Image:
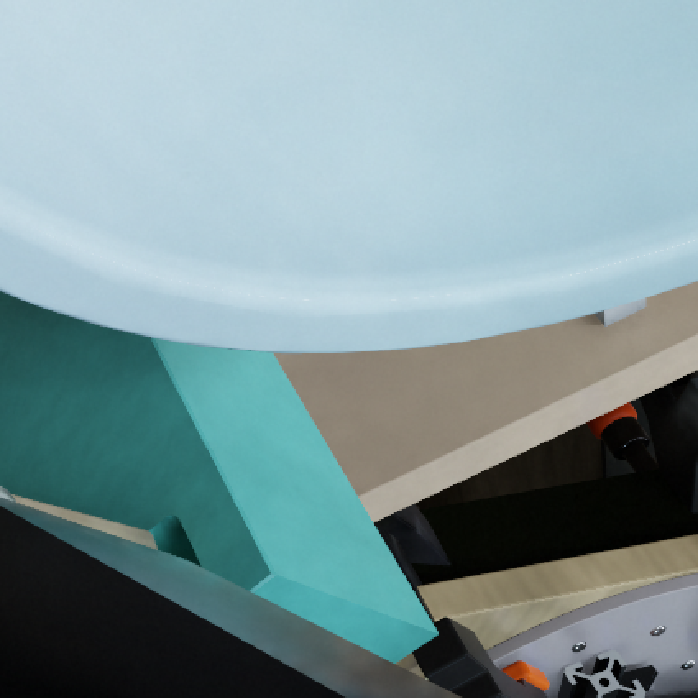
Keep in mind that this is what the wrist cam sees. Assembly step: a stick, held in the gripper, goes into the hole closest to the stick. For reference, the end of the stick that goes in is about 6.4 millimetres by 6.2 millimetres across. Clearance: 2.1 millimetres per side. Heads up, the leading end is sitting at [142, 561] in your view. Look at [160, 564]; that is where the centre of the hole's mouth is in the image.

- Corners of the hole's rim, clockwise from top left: [118, 556], [174, 509], [205, 573], [146, 620]
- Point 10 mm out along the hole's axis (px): [109, 547]
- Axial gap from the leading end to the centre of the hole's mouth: 0.8 mm
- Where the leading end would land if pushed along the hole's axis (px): [146, 562]
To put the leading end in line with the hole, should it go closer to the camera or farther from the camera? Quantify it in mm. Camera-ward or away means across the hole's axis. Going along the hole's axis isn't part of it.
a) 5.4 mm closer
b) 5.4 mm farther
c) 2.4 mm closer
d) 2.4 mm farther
c
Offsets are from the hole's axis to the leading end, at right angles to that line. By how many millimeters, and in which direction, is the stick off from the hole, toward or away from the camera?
2.4 mm away from the camera
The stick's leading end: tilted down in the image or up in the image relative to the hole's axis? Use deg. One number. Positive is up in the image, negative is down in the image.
3.2
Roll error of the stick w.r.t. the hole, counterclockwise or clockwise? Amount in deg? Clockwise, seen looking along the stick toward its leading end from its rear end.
Clockwise, 5.8°
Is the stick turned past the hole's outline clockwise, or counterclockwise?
clockwise
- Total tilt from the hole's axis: 3.2°
